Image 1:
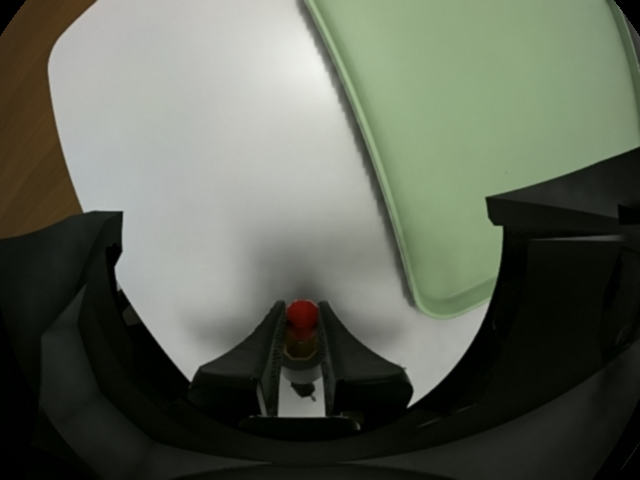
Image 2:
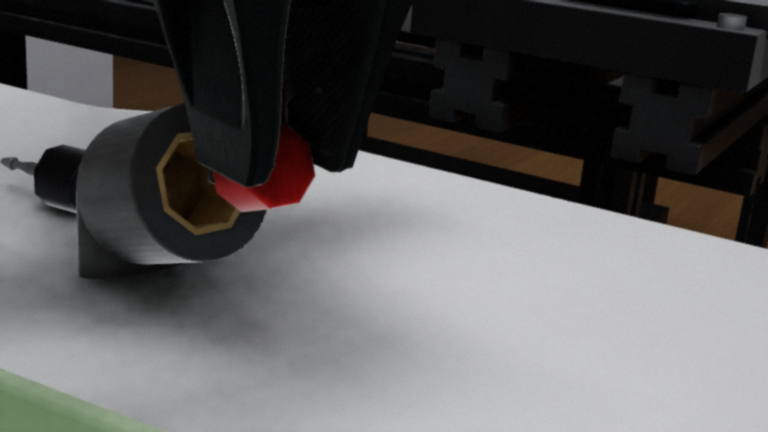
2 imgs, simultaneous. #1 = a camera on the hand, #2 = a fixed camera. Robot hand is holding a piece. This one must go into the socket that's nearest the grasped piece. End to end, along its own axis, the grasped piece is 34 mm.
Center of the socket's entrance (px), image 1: (300, 342)
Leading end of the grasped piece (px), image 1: (300, 341)
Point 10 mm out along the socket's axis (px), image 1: (298, 335)
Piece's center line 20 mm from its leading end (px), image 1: (302, 326)
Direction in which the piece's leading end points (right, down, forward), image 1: [-0.10, 0.74, 0.67]
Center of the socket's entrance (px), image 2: (204, 181)
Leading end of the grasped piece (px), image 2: (207, 177)
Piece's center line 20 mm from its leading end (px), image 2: (247, 170)
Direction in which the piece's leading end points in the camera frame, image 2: [-0.57, 0.04, 0.82]
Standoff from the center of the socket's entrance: 2 mm
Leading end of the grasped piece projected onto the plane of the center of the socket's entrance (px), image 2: (202, 178)
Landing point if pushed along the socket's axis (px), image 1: (300, 343)
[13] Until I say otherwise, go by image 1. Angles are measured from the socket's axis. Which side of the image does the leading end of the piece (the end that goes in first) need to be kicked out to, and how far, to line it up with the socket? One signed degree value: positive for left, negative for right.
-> -5.7°
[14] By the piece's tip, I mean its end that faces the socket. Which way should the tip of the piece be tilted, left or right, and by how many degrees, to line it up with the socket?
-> Right, 5.7 degrees
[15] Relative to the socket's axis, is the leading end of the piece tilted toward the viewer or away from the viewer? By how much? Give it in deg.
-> Away, 1.1 degrees
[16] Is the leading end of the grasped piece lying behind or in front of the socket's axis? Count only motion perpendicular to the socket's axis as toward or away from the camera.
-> In front
